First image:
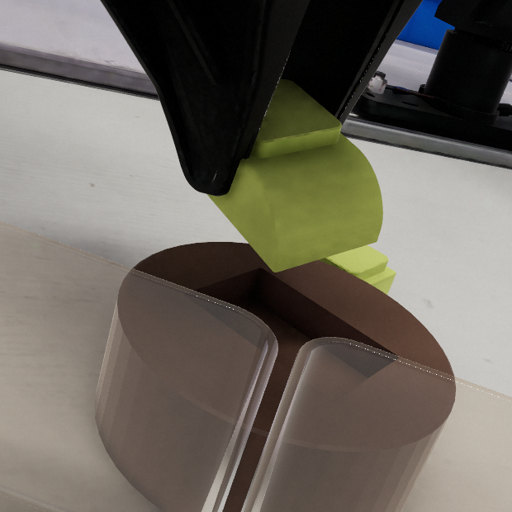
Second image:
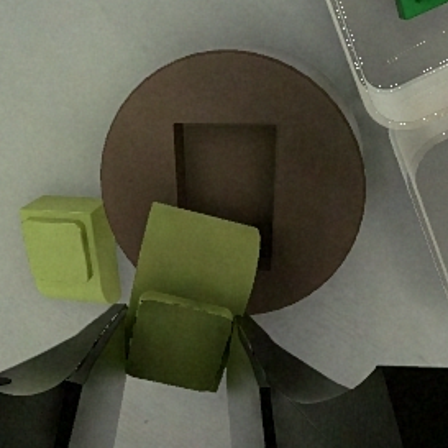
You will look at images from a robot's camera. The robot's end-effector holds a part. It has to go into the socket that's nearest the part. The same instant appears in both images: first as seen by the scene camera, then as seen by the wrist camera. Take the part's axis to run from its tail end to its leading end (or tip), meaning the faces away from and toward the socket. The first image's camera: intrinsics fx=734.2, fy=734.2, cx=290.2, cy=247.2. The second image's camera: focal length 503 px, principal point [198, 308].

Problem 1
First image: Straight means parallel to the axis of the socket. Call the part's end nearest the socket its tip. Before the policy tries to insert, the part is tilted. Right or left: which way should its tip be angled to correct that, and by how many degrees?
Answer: Left, 5 degrees
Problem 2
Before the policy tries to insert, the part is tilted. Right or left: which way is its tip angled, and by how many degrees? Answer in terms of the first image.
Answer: Right, 5 degrees
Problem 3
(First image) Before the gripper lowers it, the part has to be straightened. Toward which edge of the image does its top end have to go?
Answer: Right
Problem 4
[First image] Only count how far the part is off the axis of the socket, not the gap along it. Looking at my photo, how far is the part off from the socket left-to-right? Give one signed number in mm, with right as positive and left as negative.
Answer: -14.1 mm
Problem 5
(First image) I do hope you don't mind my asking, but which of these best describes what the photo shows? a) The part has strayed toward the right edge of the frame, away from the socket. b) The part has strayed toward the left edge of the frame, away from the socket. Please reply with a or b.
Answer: b
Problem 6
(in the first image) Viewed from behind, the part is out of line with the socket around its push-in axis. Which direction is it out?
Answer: Clockwise
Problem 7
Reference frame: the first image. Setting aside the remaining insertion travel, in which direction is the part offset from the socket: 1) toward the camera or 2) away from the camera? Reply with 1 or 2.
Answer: 2
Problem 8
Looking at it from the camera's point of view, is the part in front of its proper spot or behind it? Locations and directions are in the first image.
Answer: behind
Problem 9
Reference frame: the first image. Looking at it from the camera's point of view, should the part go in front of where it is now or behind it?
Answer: front
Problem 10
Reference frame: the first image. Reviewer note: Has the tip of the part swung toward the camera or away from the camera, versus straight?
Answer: The tip has swung 14° away from the camera.
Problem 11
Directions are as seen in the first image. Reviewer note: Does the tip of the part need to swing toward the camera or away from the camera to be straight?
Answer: The tip needs to swing 14° toward the camera.
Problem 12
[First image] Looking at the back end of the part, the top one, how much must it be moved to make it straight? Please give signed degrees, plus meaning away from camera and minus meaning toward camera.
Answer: +14°
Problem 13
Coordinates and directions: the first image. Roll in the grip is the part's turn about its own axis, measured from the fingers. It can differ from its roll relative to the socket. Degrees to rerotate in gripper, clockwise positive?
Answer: -12°
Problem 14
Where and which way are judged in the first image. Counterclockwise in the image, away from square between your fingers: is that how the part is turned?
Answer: No
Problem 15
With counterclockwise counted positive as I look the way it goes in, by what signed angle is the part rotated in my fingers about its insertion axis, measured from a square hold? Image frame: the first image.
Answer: -12°
